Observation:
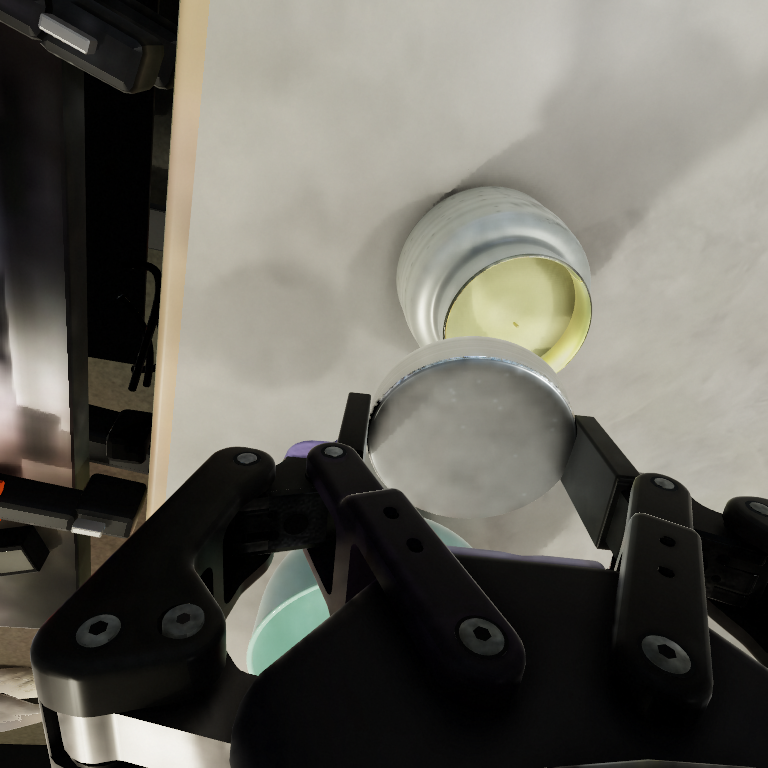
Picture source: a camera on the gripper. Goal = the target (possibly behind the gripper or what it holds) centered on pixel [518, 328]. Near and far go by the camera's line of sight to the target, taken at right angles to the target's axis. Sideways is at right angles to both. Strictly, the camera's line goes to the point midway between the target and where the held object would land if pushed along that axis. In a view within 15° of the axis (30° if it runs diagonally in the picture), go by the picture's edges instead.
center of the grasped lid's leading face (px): (467,422)
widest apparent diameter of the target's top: 158 px
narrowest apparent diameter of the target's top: 127 px
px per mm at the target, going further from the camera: 2.2
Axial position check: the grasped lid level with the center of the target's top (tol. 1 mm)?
no
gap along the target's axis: 43.1 mm
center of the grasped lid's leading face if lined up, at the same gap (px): (560,388)
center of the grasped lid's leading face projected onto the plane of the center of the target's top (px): (441,356)
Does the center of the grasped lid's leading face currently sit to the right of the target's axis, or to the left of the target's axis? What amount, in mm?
30.8 mm left
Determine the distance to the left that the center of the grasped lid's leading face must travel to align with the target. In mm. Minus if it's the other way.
-30.8
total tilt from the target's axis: 10°
